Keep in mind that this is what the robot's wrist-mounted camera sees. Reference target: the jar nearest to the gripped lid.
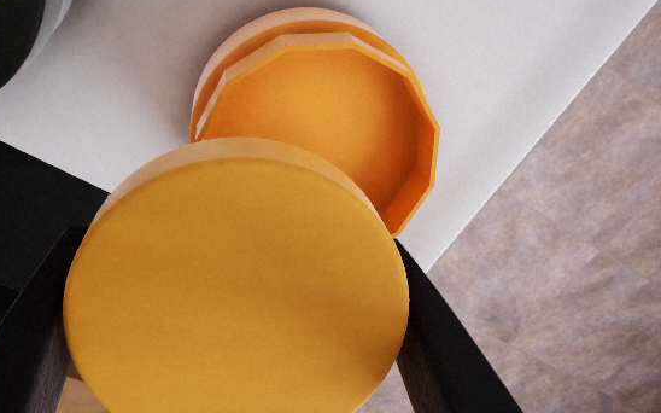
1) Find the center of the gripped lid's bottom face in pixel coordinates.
(238, 284)
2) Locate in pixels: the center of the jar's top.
(319, 164)
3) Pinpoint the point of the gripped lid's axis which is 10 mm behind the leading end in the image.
(239, 307)
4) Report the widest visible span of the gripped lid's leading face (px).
311
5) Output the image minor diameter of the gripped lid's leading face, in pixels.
271
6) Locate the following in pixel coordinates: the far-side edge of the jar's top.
(332, 266)
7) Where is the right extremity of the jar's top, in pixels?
(442, 143)
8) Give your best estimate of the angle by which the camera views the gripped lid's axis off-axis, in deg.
31
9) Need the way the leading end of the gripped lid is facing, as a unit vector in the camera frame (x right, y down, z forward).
[-0.08, -0.34, 0.94]
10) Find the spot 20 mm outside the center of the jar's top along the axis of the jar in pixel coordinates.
(331, 199)
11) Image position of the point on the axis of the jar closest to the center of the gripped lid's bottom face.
(336, 212)
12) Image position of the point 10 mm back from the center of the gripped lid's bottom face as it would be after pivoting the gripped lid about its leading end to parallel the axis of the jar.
(239, 311)
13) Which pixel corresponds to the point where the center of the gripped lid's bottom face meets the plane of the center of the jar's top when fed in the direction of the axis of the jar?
(236, 227)
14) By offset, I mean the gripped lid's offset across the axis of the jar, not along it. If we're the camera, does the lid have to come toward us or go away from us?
toward us
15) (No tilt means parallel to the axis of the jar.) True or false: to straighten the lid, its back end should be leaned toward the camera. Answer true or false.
false
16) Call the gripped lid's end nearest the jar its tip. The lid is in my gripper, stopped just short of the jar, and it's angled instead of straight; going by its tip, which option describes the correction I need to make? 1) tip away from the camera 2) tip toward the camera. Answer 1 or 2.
2
